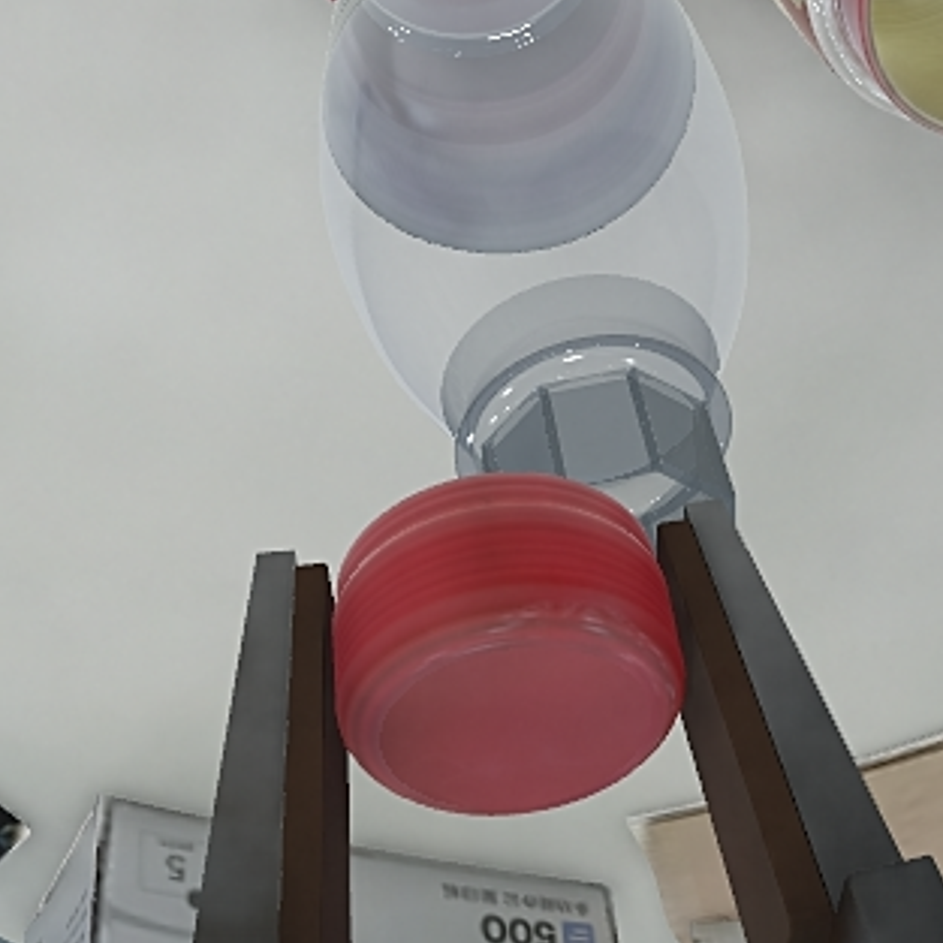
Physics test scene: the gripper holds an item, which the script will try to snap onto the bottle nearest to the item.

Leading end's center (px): (496, 590)
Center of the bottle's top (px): (619, 551)
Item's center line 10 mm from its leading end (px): (507, 665)
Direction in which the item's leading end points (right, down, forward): [-0.06, -0.48, 0.87]
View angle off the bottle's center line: 51.3°
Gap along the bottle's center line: 5.1 mm
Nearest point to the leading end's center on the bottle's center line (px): (628, 588)
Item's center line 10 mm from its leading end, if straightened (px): (507, 672)
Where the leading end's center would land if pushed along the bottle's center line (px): (491, 551)
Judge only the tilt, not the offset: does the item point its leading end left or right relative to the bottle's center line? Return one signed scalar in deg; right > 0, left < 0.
-1.1
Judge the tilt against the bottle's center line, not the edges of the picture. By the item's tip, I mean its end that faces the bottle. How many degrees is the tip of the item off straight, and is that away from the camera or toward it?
5.9°, away from the camera
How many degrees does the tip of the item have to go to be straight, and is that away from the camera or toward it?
5.9°, toward the camera
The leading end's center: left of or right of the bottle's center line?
Left
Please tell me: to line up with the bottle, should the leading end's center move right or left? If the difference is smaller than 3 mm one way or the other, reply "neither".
Right
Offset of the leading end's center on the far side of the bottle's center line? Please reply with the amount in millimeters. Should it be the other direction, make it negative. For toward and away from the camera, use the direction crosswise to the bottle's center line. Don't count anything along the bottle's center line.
-3.7
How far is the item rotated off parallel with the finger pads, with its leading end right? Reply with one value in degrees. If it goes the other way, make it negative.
0.4
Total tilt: 6.0°
